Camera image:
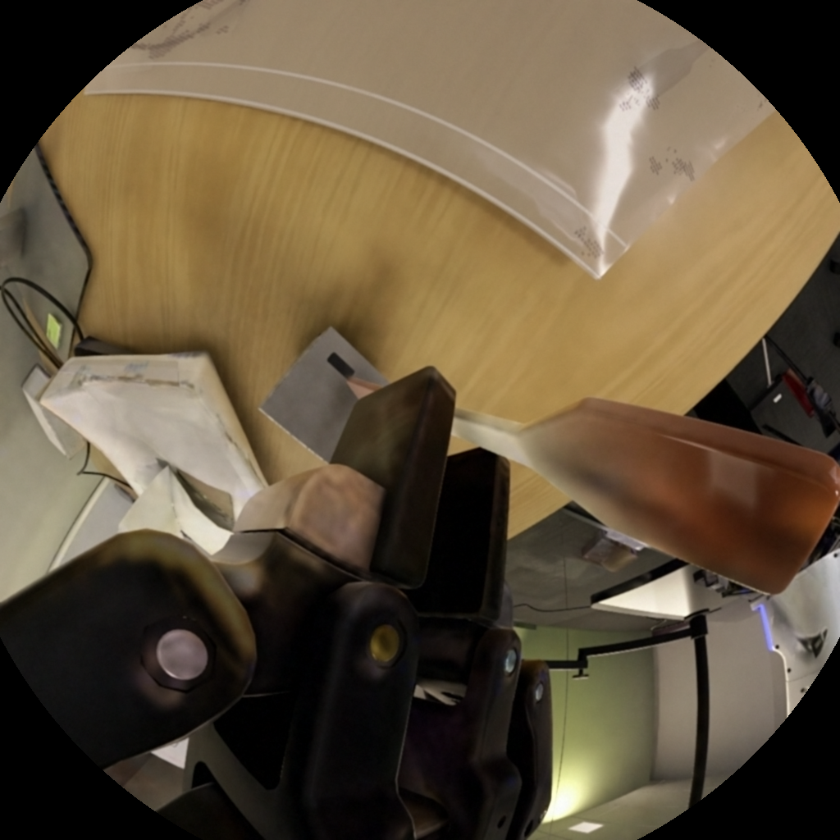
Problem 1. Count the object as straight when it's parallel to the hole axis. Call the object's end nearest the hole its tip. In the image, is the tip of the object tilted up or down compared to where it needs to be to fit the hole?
up

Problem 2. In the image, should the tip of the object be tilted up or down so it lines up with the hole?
down

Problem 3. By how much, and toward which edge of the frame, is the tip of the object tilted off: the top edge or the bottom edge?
6° toward the top edge

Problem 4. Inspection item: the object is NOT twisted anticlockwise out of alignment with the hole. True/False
True

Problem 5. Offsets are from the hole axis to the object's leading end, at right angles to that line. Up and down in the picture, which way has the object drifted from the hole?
Down

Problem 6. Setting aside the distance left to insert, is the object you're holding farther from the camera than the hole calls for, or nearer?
Farther

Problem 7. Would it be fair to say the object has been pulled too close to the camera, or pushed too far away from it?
pushed

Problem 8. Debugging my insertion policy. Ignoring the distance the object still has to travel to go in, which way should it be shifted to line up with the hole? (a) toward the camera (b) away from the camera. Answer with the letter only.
a

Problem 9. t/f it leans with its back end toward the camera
true

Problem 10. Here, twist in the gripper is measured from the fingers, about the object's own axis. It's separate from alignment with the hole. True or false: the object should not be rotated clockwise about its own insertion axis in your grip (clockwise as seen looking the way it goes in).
True
